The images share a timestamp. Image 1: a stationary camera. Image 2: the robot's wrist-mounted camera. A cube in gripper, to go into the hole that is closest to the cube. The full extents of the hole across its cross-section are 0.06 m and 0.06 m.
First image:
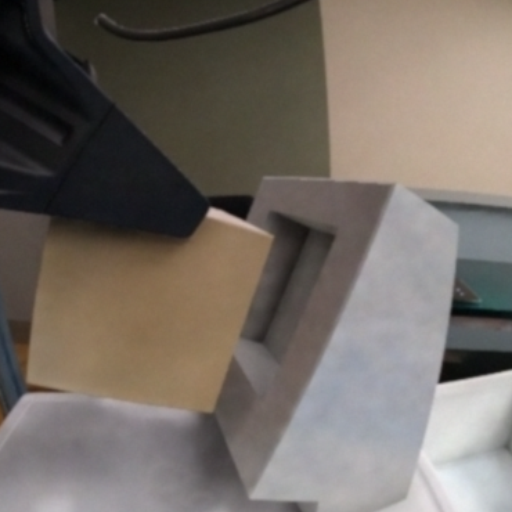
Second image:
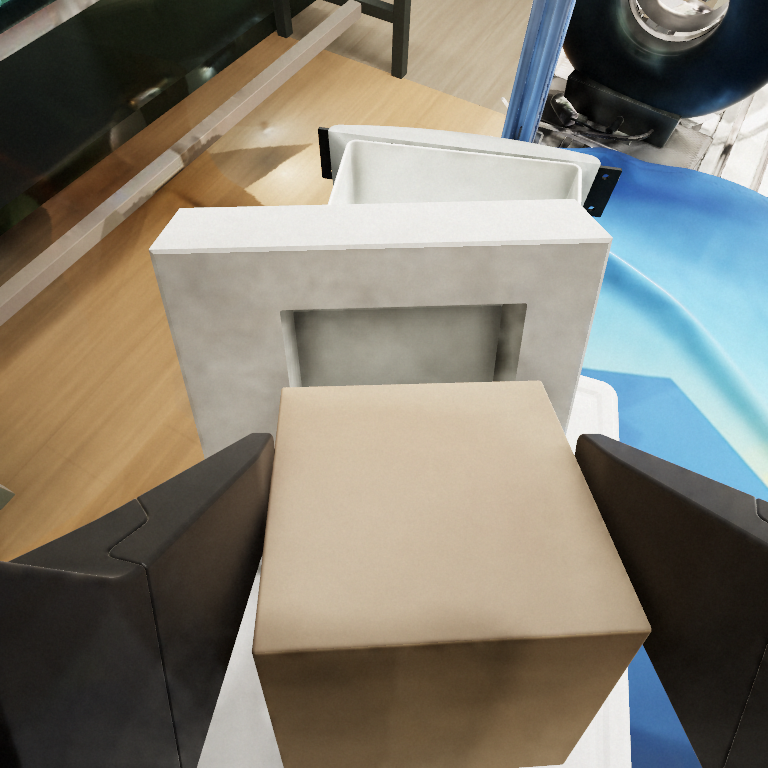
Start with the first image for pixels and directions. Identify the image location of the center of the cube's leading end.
(217, 299)
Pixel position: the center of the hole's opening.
(267, 291)
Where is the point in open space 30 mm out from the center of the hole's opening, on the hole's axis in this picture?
(192, 266)
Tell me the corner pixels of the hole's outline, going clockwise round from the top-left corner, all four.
(269, 209), (339, 227), (262, 403), (220, 332)
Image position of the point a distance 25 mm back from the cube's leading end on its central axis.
(150, 283)
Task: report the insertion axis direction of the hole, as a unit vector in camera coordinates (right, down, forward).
[0.89, 0.27, 0.36]
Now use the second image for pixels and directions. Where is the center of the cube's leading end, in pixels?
(407, 470)
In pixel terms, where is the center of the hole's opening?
(403, 404)
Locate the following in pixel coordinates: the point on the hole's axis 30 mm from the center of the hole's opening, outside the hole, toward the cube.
(412, 485)
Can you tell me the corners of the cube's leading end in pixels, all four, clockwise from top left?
(281, 386), (541, 379), (501, 534), (300, 543)
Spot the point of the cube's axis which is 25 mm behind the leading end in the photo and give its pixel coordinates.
(418, 555)
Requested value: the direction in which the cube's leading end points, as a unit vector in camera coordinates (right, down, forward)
[-0.07, -0.64, 0.77]
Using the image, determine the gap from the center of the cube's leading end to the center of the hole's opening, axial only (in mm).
16.9
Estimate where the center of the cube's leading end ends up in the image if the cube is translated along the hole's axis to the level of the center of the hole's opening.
(402, 428)
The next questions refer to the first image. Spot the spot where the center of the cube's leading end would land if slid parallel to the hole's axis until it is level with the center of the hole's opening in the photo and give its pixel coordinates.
(258, 311)
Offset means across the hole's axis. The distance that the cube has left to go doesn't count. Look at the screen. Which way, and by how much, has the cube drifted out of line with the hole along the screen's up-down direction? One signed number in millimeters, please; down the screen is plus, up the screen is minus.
+8.2 mm
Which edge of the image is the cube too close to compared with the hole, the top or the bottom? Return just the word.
bottom
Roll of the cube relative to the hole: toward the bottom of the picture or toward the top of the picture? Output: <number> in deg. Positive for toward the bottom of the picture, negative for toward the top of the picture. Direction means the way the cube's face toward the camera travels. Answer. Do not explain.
1.5
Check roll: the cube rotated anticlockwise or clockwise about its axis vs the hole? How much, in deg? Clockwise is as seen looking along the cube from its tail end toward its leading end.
1.5 degrees clockwise
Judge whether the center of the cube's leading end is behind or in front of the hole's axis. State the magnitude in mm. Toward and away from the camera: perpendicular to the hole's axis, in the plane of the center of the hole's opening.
1.6 mm behind
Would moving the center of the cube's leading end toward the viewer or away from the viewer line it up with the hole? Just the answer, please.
toward
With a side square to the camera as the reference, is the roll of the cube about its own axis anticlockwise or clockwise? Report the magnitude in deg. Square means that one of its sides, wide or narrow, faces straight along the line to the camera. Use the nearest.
15.6 degrees clockwise
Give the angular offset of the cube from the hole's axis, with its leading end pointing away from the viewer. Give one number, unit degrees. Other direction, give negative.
0.7
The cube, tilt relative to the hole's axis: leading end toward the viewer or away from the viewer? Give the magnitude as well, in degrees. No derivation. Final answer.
0.7 degrees away
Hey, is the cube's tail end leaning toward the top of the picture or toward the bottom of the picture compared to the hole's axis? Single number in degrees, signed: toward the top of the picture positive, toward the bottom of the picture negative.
-4.0
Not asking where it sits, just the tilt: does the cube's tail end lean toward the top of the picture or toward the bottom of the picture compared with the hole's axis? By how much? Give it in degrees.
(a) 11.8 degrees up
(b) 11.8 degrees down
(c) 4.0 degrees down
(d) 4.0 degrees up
c
